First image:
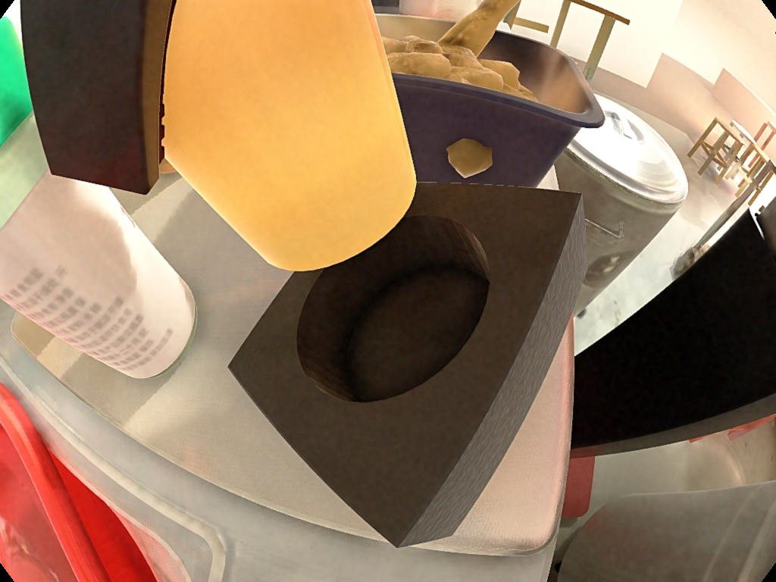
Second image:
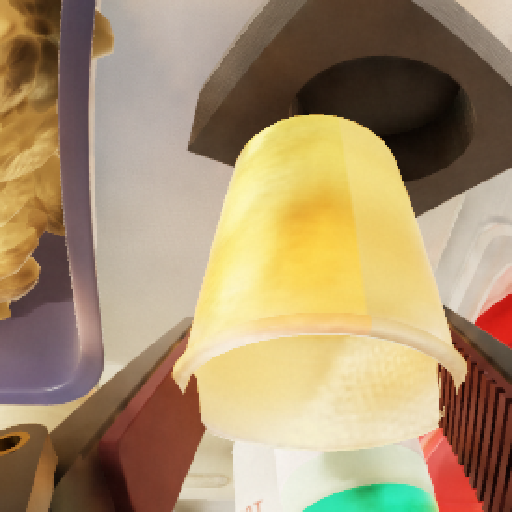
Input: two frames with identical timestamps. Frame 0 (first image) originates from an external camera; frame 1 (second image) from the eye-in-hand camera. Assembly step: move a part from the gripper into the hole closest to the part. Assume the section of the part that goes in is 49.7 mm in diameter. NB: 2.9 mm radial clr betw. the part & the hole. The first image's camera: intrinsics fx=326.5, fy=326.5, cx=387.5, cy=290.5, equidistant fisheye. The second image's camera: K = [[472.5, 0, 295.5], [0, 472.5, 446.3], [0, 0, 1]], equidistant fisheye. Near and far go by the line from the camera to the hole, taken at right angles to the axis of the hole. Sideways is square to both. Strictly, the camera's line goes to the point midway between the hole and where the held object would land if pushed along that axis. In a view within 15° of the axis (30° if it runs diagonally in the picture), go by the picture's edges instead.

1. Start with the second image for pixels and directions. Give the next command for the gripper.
Tilt the part's rear end 2 degrees left and 10 degrees to the far side, pivoting on its leading end. Move the part 20 mm right and 3 mm to the near side. Then push it straight in.
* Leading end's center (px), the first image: x=334, y=207
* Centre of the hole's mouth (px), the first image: x=380, y=295
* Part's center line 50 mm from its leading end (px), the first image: x=238, y=36
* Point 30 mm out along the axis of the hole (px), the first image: x=305, y=211
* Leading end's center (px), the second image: x=316, y=177
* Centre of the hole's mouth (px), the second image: x=382, y=127
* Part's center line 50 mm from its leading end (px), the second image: x=319, y=320
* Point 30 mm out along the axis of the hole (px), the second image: x=389, y=204
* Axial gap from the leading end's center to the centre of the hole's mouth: 17 mm
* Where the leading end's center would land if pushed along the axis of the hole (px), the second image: x=316, y=136
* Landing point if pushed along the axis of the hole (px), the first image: x=368, y=248
